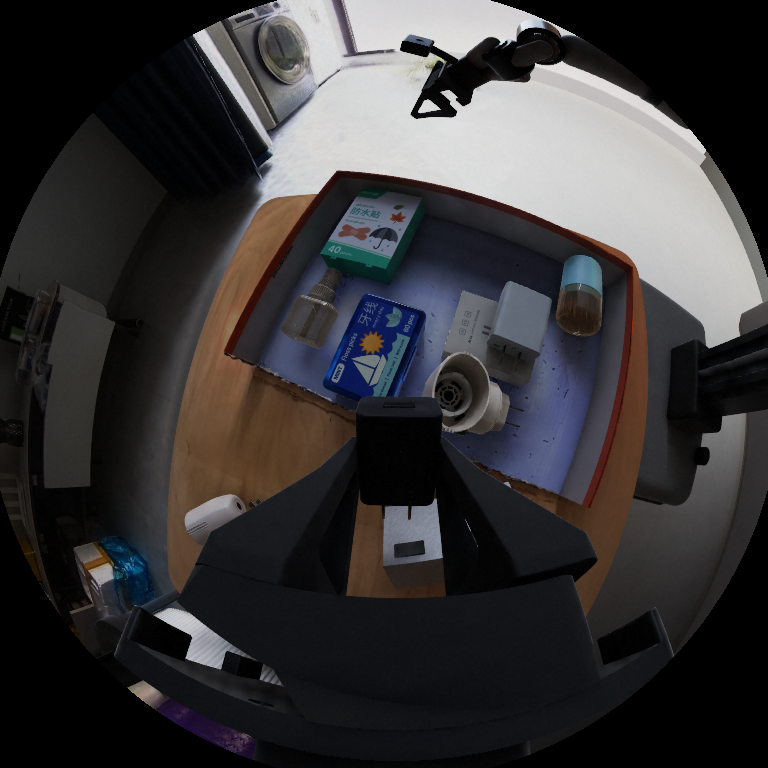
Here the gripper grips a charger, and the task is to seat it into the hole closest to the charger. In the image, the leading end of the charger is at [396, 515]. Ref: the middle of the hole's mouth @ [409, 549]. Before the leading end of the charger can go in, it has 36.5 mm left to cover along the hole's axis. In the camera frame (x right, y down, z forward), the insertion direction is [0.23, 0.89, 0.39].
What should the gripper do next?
Tilt the charger's rear end 14° to the left and 3° toward the viewer, pivoting on its leading end. Shift the charger 0.002 m away from the viewer. Then guide it straight in.
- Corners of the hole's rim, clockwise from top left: [394, 544], [423, 539], [425, 554], [394, 558]
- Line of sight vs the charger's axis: 45°
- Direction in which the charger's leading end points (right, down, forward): [0.00, 0.95, 0.31]
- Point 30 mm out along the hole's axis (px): [399, 520]
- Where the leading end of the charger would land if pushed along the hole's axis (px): [408, 551]
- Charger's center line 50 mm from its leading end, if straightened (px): [370, 436]
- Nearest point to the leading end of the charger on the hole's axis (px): [396, 513]
